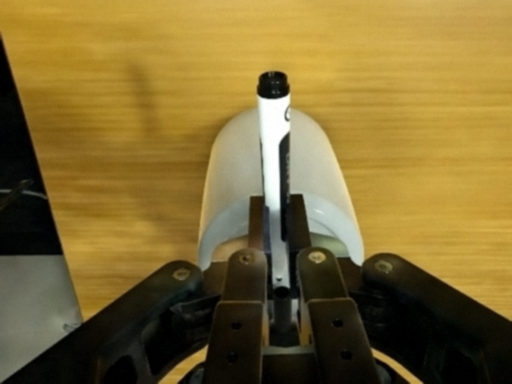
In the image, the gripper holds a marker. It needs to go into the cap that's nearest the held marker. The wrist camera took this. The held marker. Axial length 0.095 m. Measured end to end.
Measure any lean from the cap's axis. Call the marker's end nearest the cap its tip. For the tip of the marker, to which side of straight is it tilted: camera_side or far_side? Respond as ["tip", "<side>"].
["tip", "far_side"]
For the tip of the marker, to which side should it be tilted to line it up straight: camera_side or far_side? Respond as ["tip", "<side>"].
["tip", "camera_side"]
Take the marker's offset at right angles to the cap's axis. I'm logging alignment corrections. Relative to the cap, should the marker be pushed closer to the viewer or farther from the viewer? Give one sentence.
It should be pushed farther from the viewer.
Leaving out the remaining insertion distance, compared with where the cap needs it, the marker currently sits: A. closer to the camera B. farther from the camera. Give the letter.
A
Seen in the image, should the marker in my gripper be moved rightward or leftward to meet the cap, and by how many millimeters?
Rightward, 1 mm
